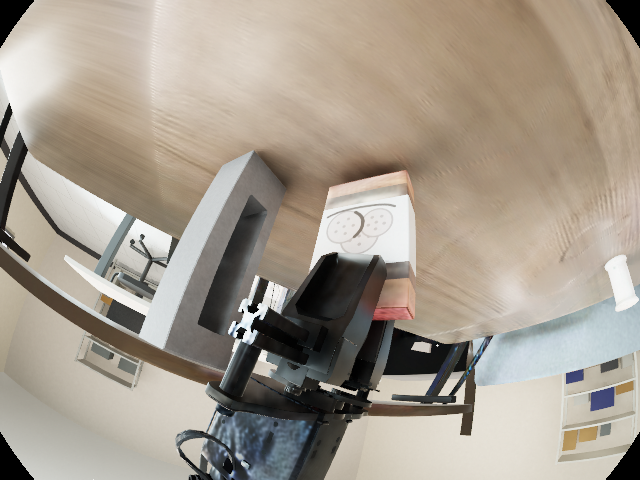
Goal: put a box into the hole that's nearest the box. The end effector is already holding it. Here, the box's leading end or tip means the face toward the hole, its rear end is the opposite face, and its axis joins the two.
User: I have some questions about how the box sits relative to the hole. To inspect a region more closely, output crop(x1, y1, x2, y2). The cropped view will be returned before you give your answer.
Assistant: crop(190, 130, 530, 470)
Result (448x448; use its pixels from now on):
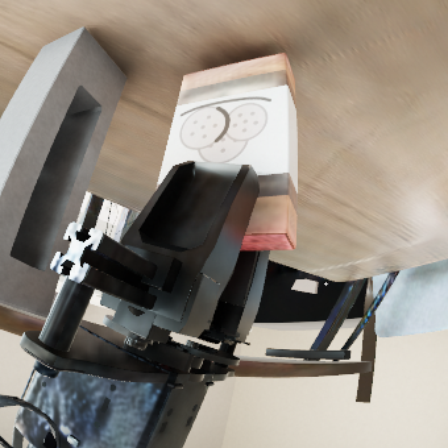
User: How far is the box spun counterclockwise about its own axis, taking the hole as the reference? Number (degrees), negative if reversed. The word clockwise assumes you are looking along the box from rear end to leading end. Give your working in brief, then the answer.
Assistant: Across its leading end, its midline runs from (156, 242) to (191, 84)
Matched to the hole, that would run from (156, 243) to (190, 84)
So it's rolled about 1° clockwise
So: -1
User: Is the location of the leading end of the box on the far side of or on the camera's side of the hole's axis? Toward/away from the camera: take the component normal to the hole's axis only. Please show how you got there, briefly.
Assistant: Leading end at (176, 152), hole at (61, 170)
Gap along the axis ≈ 34.4 mm
Pushed straight in, it lands at (110, 161)
Its miss has a component of 50.4 px away from the camera
Scale that way ≈ 1.66 px/mm
Offset = 50.4 / 1.66 = 30.4 mm
So: Far side
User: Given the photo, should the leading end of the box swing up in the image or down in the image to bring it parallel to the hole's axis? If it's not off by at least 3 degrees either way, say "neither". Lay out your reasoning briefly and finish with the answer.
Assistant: Leading end at (176, 152)
30 mm back along its center line: (248, 143)
If it were straight, that would be at (248, 142)
The difference has a component of 0.3 px down in the image
At about 2.78 px/mm, that's 0.3 / 2.78 = 0.1 mm
Its rear end leans asin(0.1 / 30) = 0° that way
So: neither
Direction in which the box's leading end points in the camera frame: [-0.86, 0.12, 0.49]
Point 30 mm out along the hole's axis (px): (120, 163)
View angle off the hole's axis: 41 degrees
